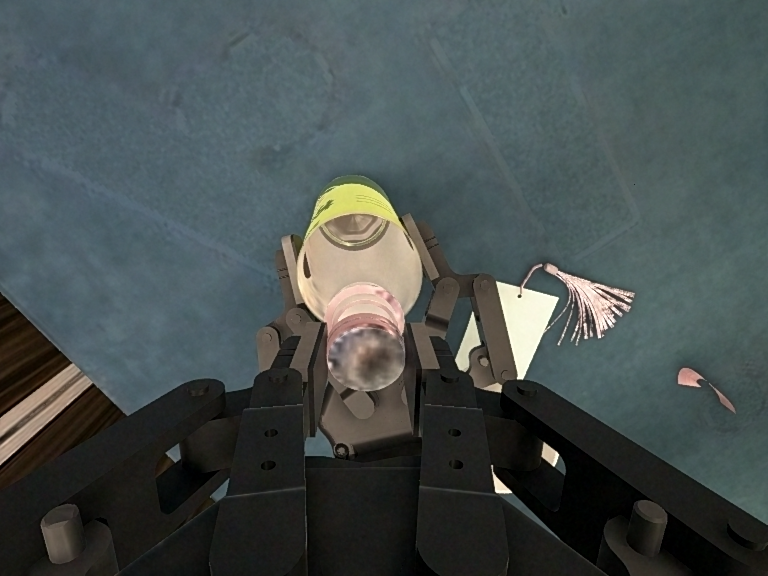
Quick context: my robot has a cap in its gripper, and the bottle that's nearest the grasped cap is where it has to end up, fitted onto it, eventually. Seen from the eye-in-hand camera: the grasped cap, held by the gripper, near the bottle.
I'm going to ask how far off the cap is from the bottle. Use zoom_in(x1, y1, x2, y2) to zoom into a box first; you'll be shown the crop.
zoom_in(290, 270, 440, 420)
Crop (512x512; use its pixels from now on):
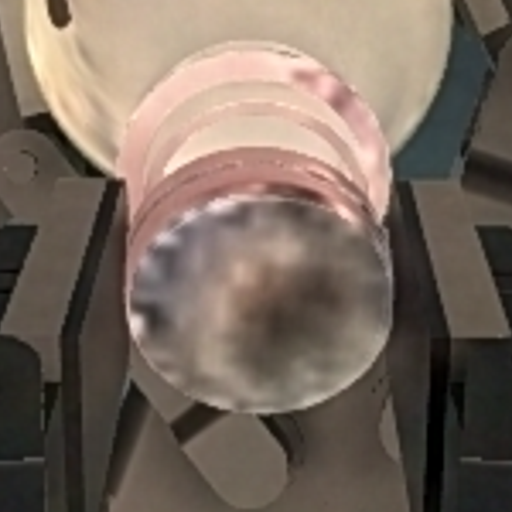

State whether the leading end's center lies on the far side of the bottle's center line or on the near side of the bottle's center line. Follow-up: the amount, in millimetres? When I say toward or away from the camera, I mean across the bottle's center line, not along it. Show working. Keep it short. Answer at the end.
Leading end at (257, 263), bottle at (256, 208)
Gap along the axis ≈ 5.5 mm
Pushed straight on, it lands at (258, 240)
Its miss has a component of 32.1 px to the far side
Scale that way ≈ 8.32 px/mm
Offset = 32.1 / 8.32 = 3.9 mm
=> Far side, 3.9 mm

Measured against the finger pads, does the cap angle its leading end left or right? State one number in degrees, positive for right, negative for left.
0

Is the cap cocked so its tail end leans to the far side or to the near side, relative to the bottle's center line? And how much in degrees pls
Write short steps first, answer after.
Leading end at (257, 263)
10 mm back along its center line: (255, 316)
If it were straight, that would be at (255, 308)
The difference has a component of 7.8 px to the far side
At about 8.89 px/mm, that's 7.8 / 8.89 = 0.9 mm
Its tail end leans asin(0.9 / 10) = 5° that way, so its leading end points to the near side
=> Far side, 5°
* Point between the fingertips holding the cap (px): (257, 291)
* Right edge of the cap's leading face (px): (390, 267)
